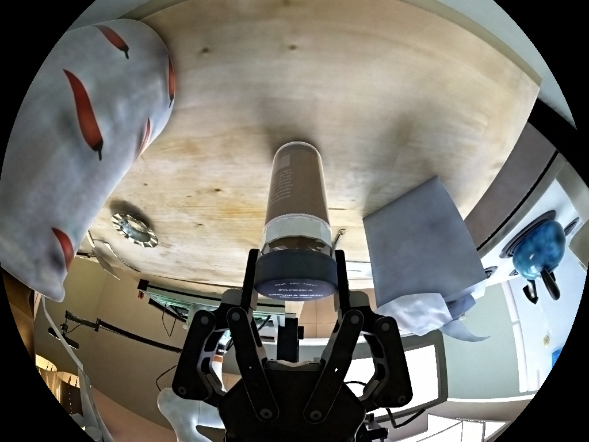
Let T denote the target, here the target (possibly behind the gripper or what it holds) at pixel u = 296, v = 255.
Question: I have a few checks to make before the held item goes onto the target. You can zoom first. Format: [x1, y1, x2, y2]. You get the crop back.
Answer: [240, 190, 370, 320]
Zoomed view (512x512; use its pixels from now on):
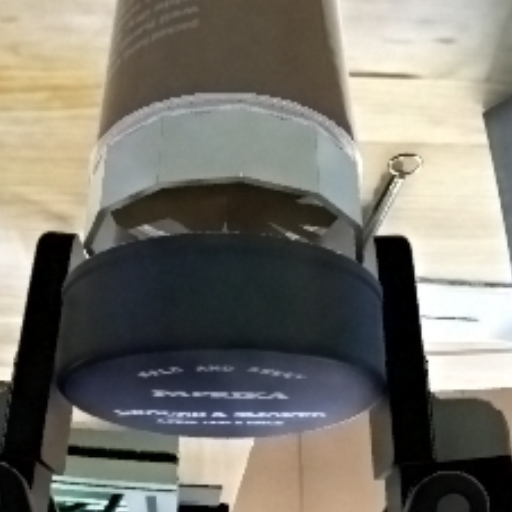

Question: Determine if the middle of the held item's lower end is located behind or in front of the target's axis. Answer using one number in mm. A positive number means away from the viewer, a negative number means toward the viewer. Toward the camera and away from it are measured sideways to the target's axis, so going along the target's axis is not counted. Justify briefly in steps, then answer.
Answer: Leading end at [222, 306], target at [224, 256]
Gap along the axis ≈ 6.8 mm
Pushed straight on, it lands at [223, 270]
Its miss has a component of 13.5 px away from the viewer
Scale that way ≈ 2.89 px/mm
Offset = 13.5 / 2.89 = 4.7 mm
So: 4.7

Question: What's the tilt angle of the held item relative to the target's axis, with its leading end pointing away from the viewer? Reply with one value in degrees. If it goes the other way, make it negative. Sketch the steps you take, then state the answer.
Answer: Leading end at [222, 306]
10 mm back along its center line: [221, 364]
If it were straight, that would be at [221, 364]
The difference has a component of 0.8 px away from the viewer
At about 2.28 px/mm, that's 0.8 / 2.28 = 0.4 mm
Its back end leans asin(0.4 / 10) = 2° that way, so its leading end points toward the viewer
So: -2

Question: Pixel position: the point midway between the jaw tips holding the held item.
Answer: [223, 241]

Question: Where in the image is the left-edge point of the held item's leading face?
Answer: [63, 301]

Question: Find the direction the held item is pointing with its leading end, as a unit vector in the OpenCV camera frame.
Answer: [0.02, -0.81, 0.59]
